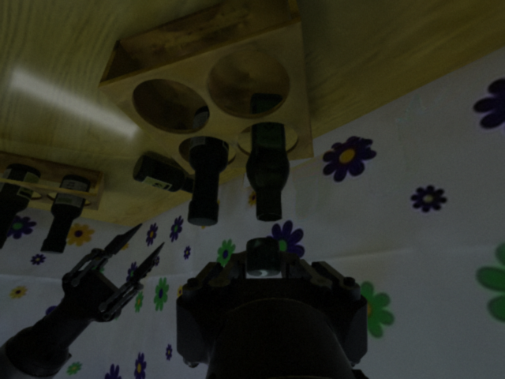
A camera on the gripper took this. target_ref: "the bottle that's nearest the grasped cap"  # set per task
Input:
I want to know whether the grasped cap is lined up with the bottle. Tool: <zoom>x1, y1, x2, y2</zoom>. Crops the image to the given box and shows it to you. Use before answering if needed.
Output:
<zoom>230, 180, 330, 280</zoom>
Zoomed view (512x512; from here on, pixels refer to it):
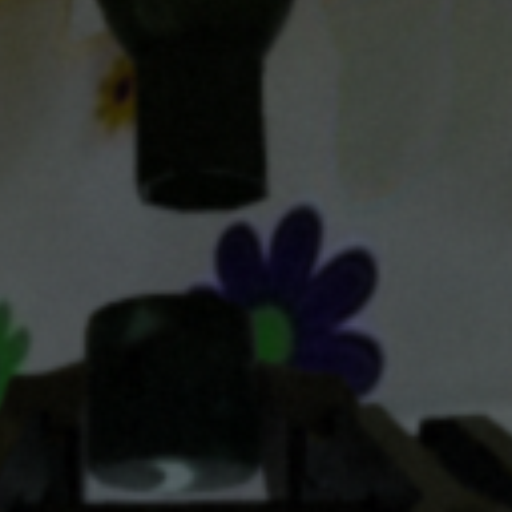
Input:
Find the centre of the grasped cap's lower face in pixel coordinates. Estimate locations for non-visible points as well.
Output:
(170, 317)
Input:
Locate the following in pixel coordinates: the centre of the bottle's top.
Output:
(203, 192)
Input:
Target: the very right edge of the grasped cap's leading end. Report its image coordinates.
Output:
(253, 316)
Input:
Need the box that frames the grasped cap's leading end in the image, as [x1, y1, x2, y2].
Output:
[87, 287, 253, 344]
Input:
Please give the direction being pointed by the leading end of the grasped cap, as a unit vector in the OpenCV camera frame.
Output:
[0.00, -0.85, 0.53]
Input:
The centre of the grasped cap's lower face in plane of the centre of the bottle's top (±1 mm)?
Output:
no
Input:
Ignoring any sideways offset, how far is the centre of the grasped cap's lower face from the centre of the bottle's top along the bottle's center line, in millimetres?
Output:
22.3 mm
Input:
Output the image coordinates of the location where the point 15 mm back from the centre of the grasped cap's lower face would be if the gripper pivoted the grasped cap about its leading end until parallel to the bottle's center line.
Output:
(171, 400)
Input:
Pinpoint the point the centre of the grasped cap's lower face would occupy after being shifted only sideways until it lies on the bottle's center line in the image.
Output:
(207, 309)
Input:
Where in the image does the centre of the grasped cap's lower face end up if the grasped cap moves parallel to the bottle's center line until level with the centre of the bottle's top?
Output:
(167, 203)
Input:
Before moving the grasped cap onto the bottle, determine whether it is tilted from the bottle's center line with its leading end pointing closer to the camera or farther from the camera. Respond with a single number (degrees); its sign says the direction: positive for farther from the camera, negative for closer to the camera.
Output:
7
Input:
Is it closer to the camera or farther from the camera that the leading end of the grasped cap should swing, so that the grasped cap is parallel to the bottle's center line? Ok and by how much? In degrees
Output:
7 deg closer
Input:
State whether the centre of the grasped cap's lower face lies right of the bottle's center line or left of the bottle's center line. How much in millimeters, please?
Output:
6.9 mm left
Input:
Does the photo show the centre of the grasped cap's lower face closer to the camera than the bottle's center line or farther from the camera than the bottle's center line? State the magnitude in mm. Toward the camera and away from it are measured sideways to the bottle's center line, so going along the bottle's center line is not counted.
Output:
Unclear from this view: somewhere between 1.0 mm closer and 10.0 mm farther. I'd look again from closer, or from another side.
